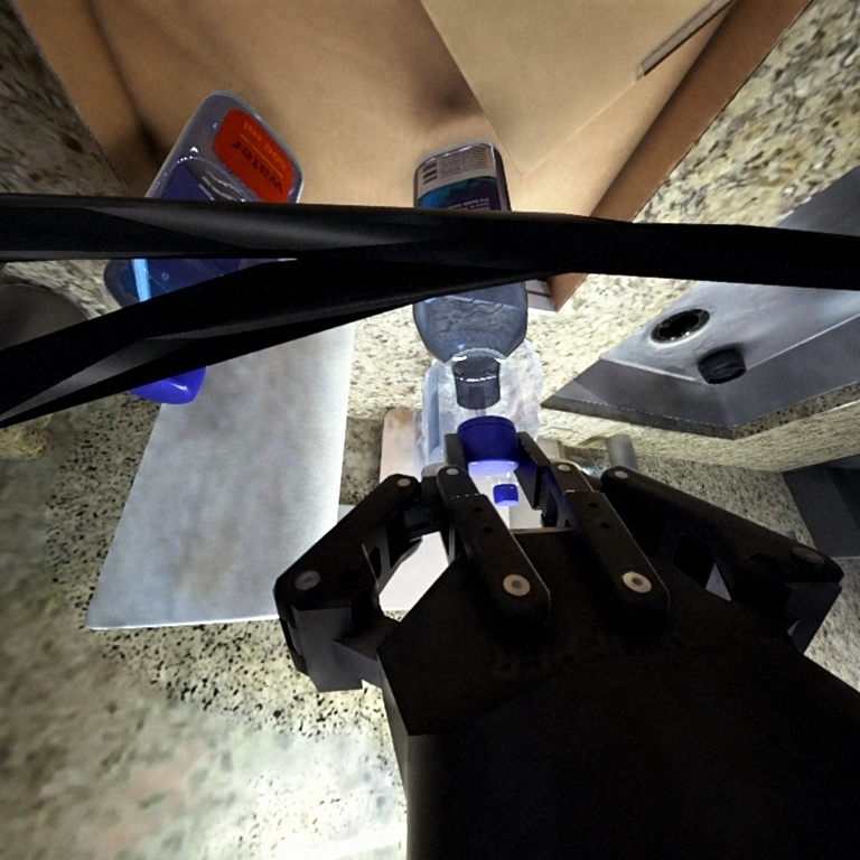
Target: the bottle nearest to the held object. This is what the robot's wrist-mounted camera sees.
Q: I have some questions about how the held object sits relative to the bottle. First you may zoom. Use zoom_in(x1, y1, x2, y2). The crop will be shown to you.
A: zoom_in(430, 360, 550, 480)
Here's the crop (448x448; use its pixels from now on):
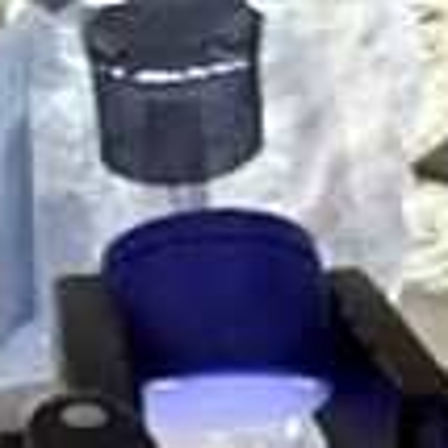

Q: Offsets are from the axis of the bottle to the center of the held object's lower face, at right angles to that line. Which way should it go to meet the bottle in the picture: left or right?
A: Left

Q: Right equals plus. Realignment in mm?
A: -2 mm

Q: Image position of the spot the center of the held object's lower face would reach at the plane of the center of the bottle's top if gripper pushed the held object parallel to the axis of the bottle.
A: x=197, y=163

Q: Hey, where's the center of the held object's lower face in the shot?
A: x=205, y=251

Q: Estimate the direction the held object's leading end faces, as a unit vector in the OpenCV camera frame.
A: [-0.02, -0.92, 0.40]

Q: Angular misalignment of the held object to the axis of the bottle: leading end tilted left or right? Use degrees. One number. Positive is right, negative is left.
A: 0

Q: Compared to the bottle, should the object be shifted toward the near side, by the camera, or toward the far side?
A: Toward the near side, 5 mm.
